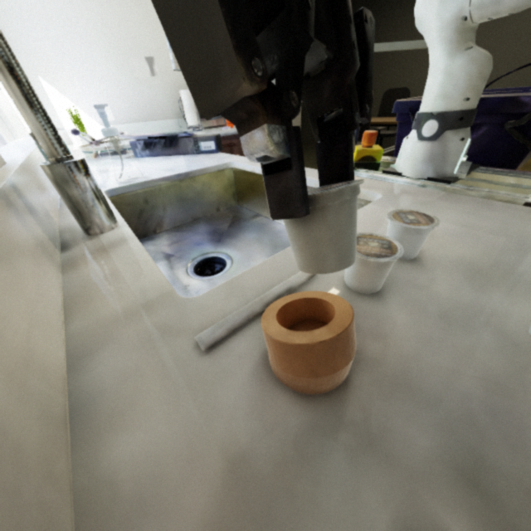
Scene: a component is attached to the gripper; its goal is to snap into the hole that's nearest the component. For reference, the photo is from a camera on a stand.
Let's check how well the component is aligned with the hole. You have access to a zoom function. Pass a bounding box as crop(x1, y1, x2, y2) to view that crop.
crop(240, 140, 440, 340)
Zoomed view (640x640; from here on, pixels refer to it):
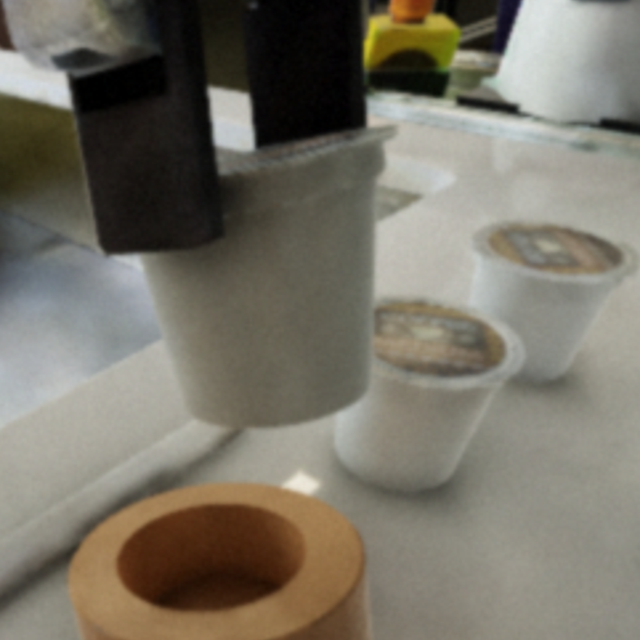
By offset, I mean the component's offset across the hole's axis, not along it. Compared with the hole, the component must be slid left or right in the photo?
Left
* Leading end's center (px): [273, 391]
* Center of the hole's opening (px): [208, 551]
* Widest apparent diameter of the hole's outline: 191 px
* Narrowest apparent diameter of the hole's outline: 106 px
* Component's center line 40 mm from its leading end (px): [246, 186]
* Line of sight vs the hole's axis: 57 degrees
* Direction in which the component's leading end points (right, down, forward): [0.22, 0.92, 0.34]
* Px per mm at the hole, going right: 4.6
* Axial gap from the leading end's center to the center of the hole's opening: 3.4 cm
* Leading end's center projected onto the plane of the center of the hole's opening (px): [291, 539]
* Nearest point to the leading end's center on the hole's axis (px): [183, 407]
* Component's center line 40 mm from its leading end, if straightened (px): [247, 186]
